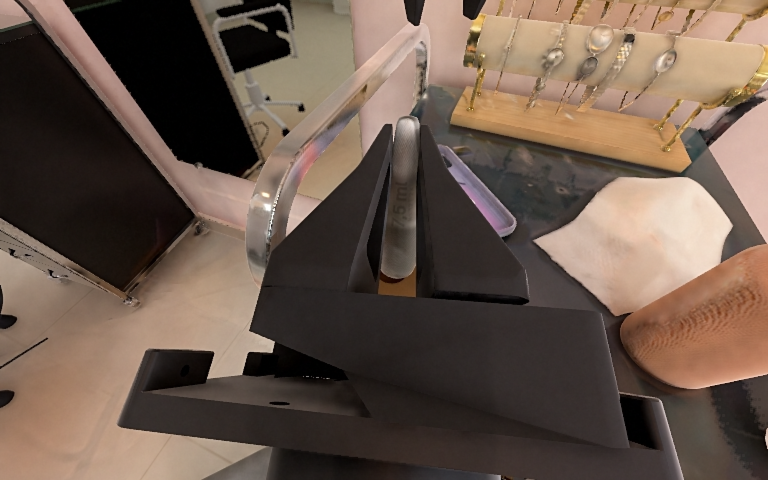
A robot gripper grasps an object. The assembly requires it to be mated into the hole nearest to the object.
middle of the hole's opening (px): [391, 268]
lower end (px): [396, 266]
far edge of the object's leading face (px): [397, 253]
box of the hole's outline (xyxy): [374, 255, 408, 283]
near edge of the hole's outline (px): [390, 283]
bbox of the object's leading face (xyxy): [379, 253, 414, 280]
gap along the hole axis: 28.4 mm
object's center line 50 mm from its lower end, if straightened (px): [400, 209]
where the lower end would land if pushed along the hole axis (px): [395, 288]
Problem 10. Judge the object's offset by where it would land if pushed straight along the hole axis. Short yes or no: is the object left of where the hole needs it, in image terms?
No
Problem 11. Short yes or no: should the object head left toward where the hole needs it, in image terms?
Yes
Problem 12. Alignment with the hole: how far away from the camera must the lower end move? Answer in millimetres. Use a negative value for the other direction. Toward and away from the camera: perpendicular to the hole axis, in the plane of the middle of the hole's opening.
15.6
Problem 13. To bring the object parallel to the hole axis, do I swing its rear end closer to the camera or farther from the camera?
closer
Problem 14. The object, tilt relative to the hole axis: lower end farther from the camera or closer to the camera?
closer
